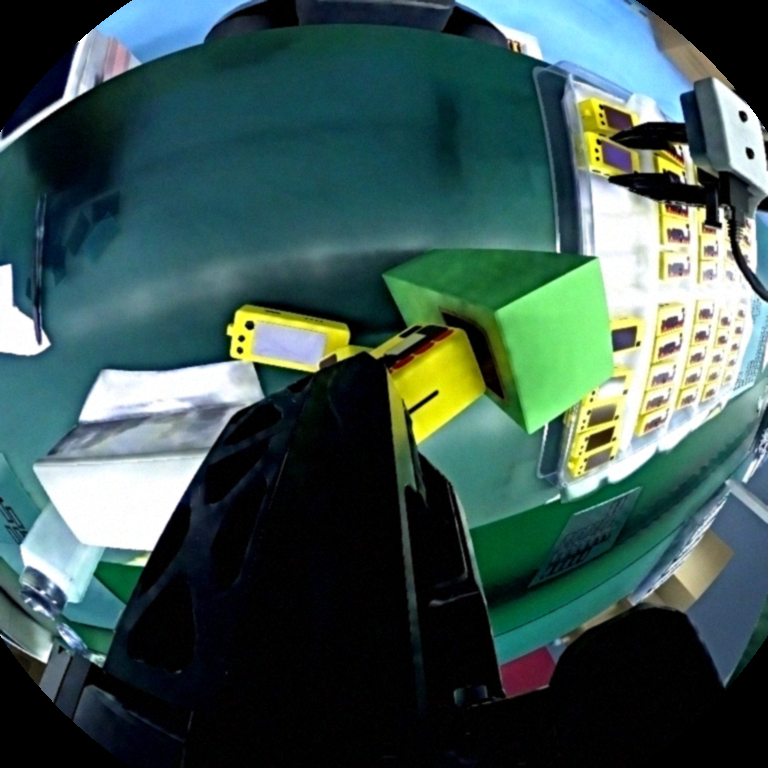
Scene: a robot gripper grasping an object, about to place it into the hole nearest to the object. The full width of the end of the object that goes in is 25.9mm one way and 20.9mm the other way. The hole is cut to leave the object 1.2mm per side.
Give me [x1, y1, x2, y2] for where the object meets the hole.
[360, 250, 540, 430]
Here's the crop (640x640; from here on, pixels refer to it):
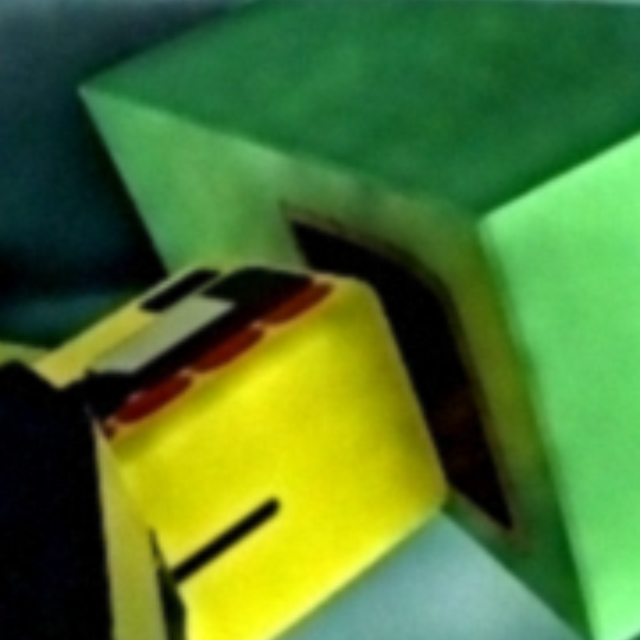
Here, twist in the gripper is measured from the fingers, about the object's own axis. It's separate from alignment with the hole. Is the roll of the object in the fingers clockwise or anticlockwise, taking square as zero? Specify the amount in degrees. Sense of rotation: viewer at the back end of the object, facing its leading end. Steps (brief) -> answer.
Across its leading end, its midline runs from (285, 260) to (368, 460)
Square in the fingers, that would run from (284, 260) to (369, 461)
So it's rolled about 1° clockwise
So: Clockwise, 1°
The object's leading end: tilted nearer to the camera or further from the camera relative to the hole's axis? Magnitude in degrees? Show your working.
If it were straight, the object would be seen about 77° from end-on
It's seen about 65° from end-on
Its back end leans 77 - 65 = 12° nearer to the camera, so its leading end points further from the camera
So: Further, 12°
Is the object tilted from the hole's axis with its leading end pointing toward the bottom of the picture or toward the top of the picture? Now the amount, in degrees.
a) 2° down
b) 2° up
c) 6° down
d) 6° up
d
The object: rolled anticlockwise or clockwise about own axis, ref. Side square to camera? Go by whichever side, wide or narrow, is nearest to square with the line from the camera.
Clockwise
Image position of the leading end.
(329, 364)
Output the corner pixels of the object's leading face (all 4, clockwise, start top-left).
(209, 249), (381, 274), (462, 498), (290, 430)
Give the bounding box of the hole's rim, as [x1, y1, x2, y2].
[285, 210, 518, 542]
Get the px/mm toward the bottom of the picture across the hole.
11.9
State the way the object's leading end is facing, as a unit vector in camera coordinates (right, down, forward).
[0.81, -0.55, 0.20]
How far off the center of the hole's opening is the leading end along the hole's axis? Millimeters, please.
5.2 mm
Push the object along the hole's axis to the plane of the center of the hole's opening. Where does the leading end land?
(381, 335)
